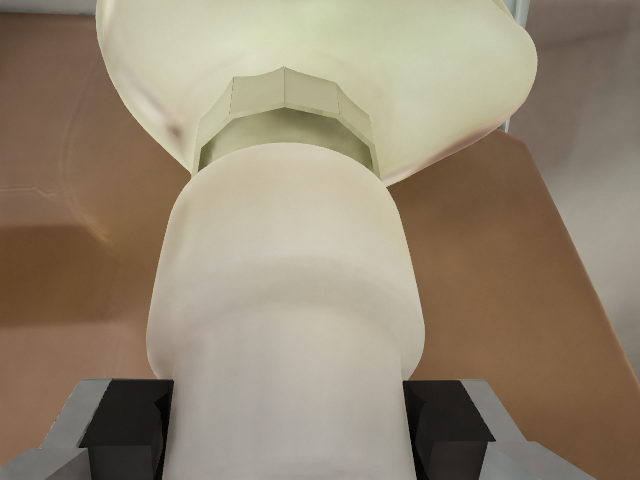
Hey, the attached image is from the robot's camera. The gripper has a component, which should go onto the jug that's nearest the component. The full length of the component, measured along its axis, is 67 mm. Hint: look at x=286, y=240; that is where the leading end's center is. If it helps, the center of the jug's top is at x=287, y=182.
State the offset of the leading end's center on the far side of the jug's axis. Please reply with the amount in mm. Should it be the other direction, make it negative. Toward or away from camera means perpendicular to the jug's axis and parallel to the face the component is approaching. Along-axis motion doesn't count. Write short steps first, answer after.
Leading end at x=286, y=240, jug at x=287, y=182
Gap along the axis ≈ 17.6 mm
Pushed straight on, it lands at x=286, y=191
Its miss has a component of 8.7 px farther from the camera
Scale that way ≈ 2.59 px/mm
Offset = 8.7 / 2.59 = 3.4 mm
Final answer: +3.4
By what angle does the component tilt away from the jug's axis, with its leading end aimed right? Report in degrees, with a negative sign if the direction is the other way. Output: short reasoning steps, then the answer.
Leading end at x=286, y=240
50 mm back along its center line: x=289, y=425
If it were straight, that would be at x=287, y=447
The difference has a component of 2.5 px right
At about 5.51 px/mm, that's 2.5 / 5.51 = 0.5 mm
Its tail end leans asin(0.5 / 50) = 1° that way, so its leading end points left
Final answer: -1
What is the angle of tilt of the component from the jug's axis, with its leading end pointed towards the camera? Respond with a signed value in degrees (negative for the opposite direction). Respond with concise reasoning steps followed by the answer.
If it were straight, the component would be seen about 51° from end-on
It's seen about 40° from end-on
Its tail end leans 51 - 40 = 11° closer to the camera, so its leading end points farther from the camera
Final answer: -11
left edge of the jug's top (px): x=190, y=182
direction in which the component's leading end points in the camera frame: [-0.06, -0.64, 0.76]
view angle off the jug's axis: 45°
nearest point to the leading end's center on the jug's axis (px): x=287, y=232
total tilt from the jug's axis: 11°
